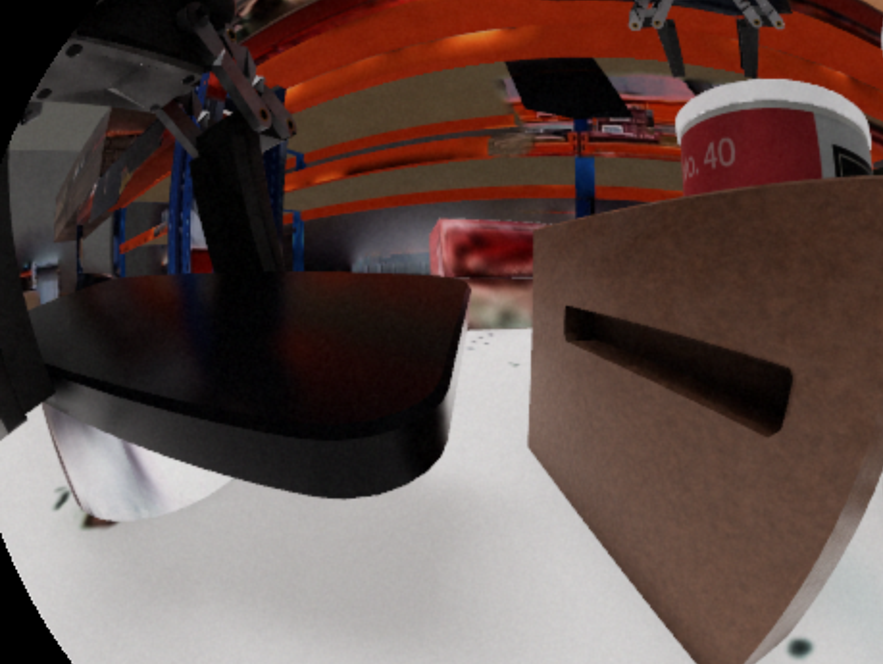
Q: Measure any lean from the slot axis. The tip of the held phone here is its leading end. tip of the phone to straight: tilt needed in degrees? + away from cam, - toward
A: +12°
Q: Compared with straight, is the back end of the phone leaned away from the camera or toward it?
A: Away from the camera
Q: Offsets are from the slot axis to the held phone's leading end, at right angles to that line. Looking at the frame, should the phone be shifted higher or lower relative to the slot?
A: Lower
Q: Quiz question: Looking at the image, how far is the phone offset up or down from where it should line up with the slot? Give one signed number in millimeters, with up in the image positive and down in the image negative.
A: +3.6 mm
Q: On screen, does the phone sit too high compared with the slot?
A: Yes
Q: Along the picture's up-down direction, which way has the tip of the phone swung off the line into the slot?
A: Downward
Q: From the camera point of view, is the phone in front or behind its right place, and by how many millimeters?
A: In front, 2.0 mm
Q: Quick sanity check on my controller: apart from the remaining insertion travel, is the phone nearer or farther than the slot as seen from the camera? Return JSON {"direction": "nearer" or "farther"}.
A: {"direction": "nearer"}
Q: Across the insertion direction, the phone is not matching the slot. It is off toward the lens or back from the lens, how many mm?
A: Toward the lens, 2.0 mm.
